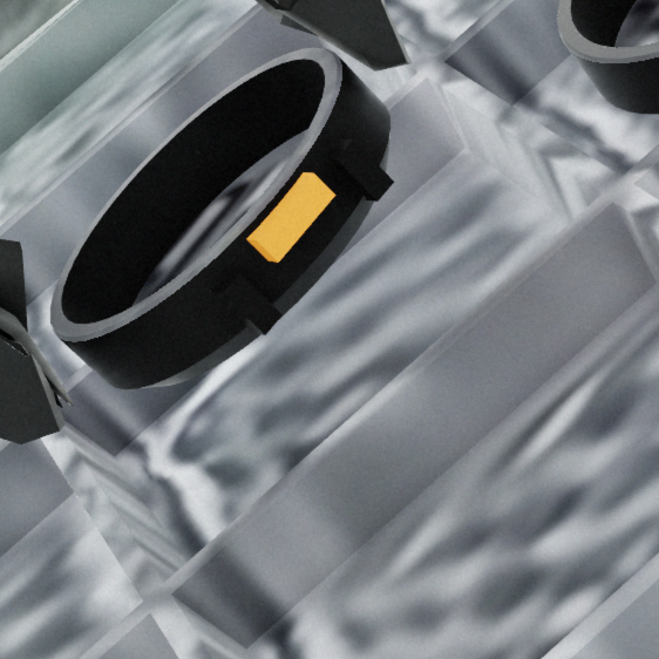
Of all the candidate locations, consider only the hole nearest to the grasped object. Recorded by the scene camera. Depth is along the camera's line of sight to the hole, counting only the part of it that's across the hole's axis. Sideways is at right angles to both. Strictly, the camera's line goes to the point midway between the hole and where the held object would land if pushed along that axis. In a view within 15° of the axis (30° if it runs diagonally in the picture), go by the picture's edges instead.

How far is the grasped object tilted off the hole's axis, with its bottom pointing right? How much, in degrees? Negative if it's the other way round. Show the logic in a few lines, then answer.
Bottom at (259, 256)
10 mm back along its center line: (202, 200)
If it were straight, that would be at (209, 198)
The difference has a component of 6.6 px left
At about 8.44 px/mm, that's 6.6 / 8.44 = 0.8 mm
Its upper end leans asin(0.8 / 10) = 5° that way, so its bottom points right
So: 5
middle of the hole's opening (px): (306, 309)
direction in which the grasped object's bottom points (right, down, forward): [0.65, 0.66, 0.38]
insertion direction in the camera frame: [0.56, 0.68, 0.48]
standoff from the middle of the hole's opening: 9.5 mm
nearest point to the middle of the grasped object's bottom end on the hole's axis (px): (261, 255)
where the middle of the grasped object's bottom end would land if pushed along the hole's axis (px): (305, 309)
